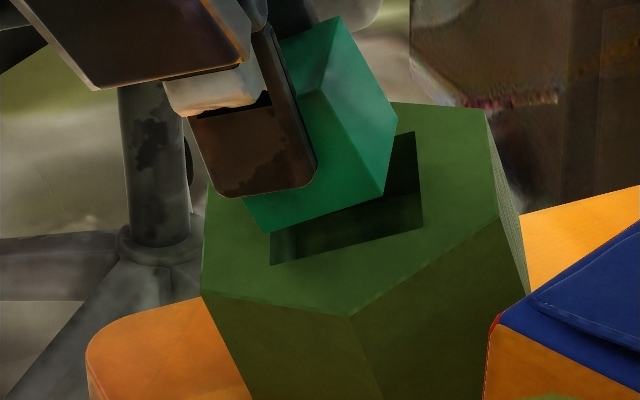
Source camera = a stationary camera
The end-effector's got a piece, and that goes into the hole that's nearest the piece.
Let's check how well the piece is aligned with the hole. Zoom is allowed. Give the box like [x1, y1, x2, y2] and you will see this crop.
[170, 70, 460, 360]
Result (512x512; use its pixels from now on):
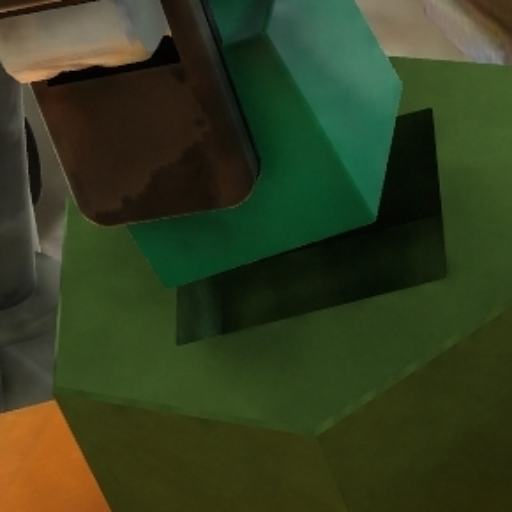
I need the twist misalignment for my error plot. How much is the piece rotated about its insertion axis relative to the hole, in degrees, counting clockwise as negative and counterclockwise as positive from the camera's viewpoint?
-7.9°
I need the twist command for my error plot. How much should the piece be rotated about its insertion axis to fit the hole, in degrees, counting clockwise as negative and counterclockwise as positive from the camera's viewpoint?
7.9°
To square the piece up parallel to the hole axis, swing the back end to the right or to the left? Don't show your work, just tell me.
Right
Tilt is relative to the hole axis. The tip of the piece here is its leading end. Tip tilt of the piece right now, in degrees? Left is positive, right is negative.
-7.9°
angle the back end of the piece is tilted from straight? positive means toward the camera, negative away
-7.3°
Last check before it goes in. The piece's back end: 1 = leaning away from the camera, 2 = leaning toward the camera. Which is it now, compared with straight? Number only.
1
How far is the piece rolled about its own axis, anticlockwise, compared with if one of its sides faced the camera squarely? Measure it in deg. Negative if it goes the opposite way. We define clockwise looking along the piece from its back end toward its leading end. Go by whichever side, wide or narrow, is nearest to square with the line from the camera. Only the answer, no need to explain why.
-25.4
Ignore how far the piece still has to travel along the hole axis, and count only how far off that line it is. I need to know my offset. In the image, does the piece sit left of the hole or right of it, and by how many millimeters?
Left of it, 0.7 mm
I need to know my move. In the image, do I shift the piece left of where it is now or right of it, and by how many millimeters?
Right of it, 0.7 mm
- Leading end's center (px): (286, 186)
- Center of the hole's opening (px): (307, 223)
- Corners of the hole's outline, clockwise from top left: (179, 173), (432, 106), (447, 277), (175, 346)
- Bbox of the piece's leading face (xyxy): [165, 85, 404, 292]
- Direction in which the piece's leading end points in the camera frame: [0.46, 0.74, 0.48]
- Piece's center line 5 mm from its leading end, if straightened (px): (274, 156)
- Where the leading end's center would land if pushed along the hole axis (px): (302, 225)
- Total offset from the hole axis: 0.7 mm
